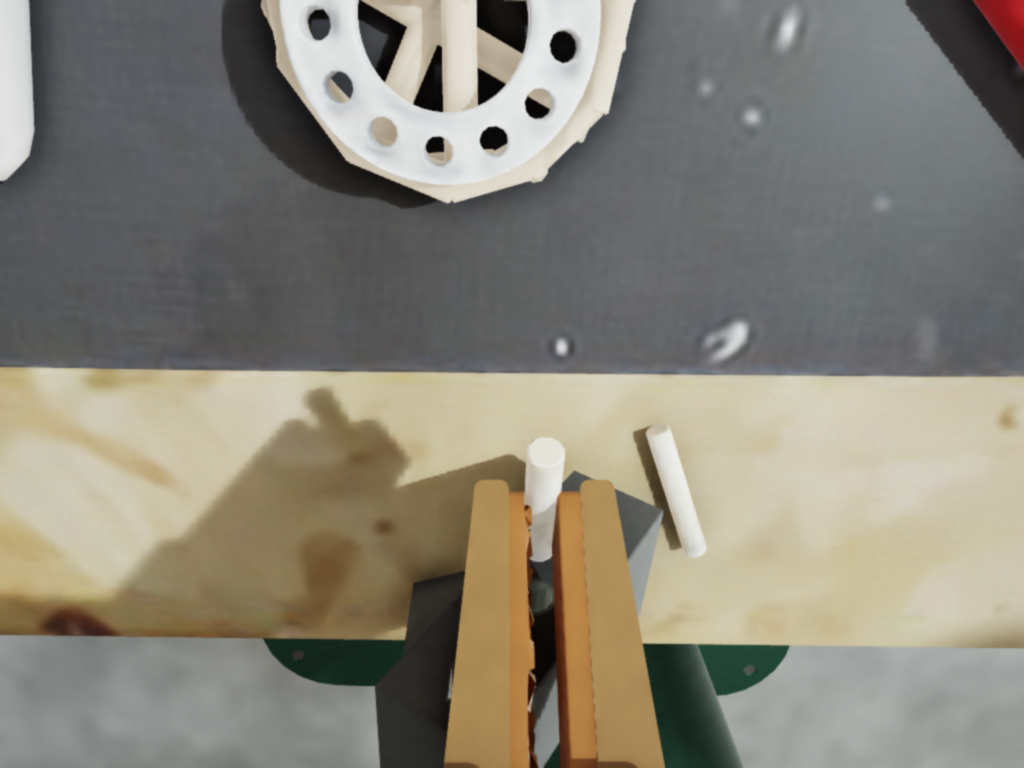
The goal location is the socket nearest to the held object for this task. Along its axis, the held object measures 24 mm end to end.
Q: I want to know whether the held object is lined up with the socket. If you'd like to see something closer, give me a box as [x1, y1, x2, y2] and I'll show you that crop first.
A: [350, 380, 640, 670]
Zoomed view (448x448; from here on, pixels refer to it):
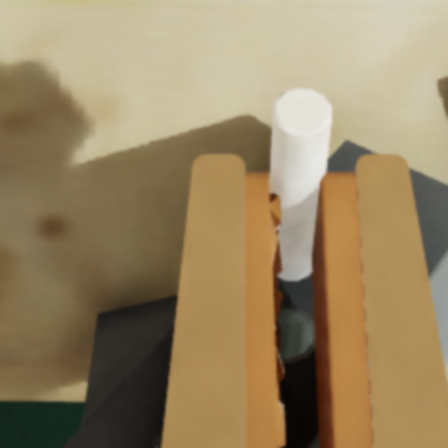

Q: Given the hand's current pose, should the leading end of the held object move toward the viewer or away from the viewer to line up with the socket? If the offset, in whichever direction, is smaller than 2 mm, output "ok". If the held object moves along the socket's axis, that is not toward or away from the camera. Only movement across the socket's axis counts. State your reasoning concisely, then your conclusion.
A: Leading end at (291, 259), socket at (280, 333)
Gap along the axis ≈ 7.0 mm
Pushed straight in, it lands at (285, 311)
Its miss has a component of 22.3 px away from the viewer
Scale that way ≈ 8.08 px/mm
Offset = 22.3 / 8.08 = 2.8 mm
=> toward

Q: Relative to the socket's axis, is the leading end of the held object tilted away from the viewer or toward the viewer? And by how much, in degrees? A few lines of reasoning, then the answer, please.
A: Leading end at (291, 259)
20 mm back along its center line: (300, 135)
If it were straight, that would be at (310, 90)
The difference has a component of 39.1 px toward the viewer
At about 7.59 px/mm, that's 39.1 / 7.59 = 5.2 mm
Its tail end leans asin(5.2 / 20) = 15° that way, so its leading end points away from the viewer
=> 15° away

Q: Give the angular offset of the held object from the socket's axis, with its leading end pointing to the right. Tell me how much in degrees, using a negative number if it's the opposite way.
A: 1

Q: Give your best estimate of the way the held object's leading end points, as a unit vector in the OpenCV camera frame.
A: [-0.01, 0.66, 0.75]

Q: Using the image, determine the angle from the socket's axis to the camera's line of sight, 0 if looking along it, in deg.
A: 41
